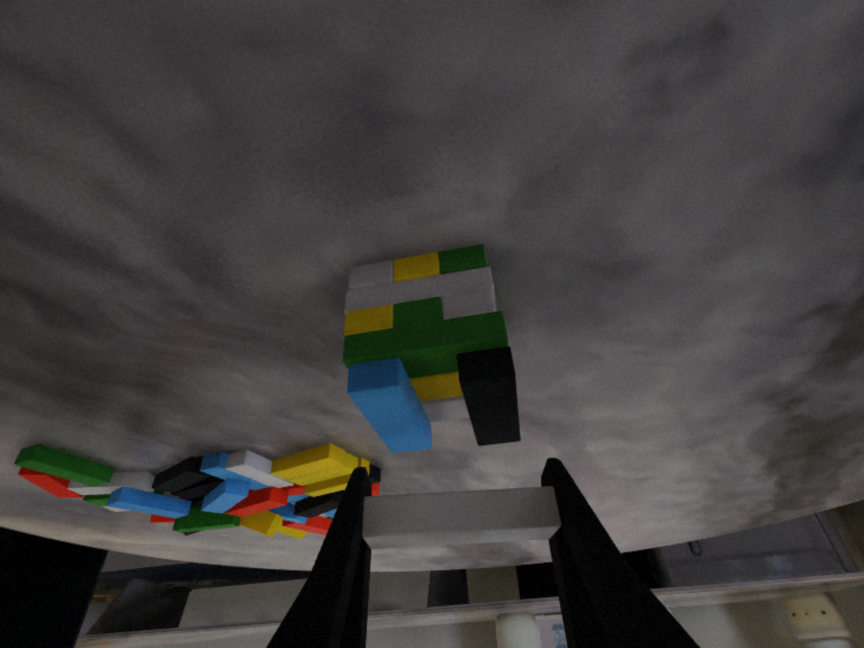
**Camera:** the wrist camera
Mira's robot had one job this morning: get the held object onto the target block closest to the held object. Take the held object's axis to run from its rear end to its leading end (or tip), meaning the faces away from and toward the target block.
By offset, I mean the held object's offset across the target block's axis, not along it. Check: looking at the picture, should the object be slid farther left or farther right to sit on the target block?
Farther left
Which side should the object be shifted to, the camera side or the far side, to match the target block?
The far side, 4.5 mm.
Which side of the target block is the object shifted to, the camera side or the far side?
The camera side, 4.5 mm.
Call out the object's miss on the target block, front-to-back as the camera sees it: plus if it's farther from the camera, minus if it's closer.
-4.5 mm
